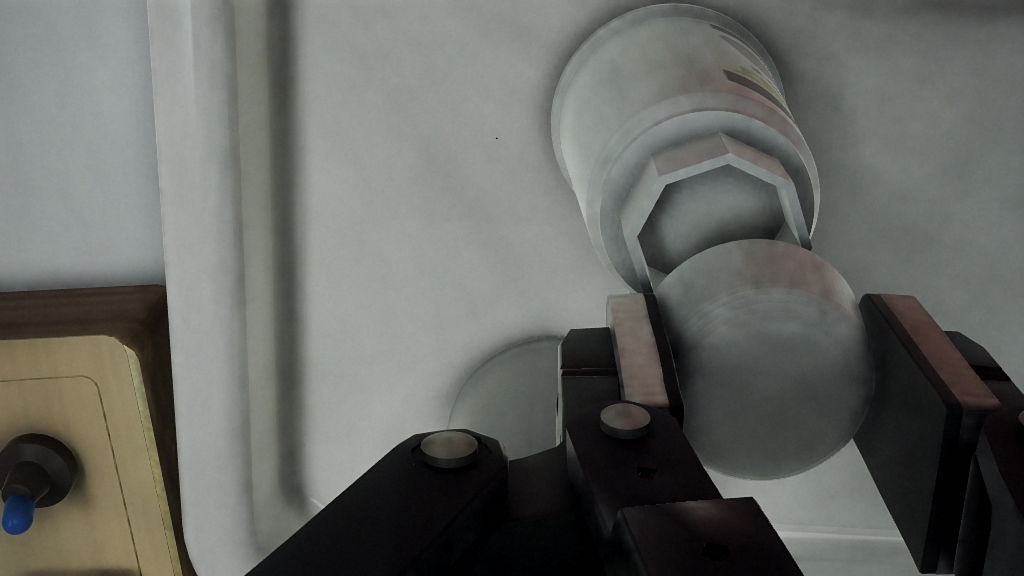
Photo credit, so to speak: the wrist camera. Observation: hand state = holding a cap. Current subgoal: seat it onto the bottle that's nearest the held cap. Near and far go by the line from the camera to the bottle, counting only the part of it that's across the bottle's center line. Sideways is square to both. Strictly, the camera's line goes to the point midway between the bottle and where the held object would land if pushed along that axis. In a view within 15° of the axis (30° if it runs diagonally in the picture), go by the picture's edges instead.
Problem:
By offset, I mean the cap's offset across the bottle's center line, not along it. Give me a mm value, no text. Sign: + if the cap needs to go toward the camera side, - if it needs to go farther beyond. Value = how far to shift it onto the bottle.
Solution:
14.4
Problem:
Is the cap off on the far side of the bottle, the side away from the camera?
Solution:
Yes
